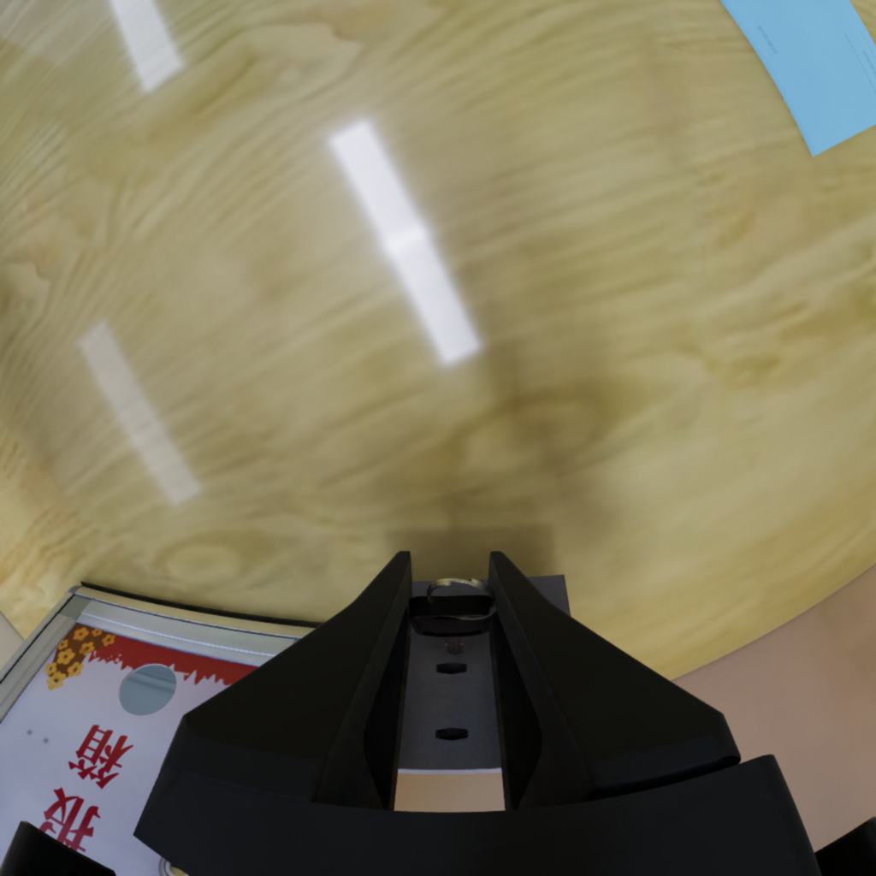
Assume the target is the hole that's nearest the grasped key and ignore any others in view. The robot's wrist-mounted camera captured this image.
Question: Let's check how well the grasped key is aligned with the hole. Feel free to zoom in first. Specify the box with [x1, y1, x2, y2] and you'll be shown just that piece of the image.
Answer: [400, 600, 500, 700]
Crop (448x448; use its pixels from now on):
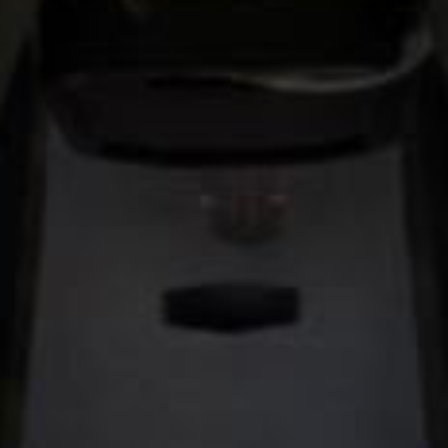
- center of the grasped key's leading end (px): [247, 239]
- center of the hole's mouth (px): [230, 307]
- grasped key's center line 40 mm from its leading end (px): [226, 46]
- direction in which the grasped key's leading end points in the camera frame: [0.06, 0.69, 0.72]
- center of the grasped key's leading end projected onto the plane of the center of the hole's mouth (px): [248, 246]
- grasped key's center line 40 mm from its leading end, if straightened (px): [224, 23]
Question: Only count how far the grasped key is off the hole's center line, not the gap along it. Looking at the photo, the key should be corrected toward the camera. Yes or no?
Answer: Yes
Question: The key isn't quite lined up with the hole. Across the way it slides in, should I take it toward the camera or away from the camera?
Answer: toward
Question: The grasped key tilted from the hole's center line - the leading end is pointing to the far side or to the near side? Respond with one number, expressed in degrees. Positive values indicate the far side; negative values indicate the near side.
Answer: 2.0
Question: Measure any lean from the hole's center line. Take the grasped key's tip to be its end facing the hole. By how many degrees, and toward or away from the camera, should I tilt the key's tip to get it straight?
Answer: 2.0 degrees, toward the camera.
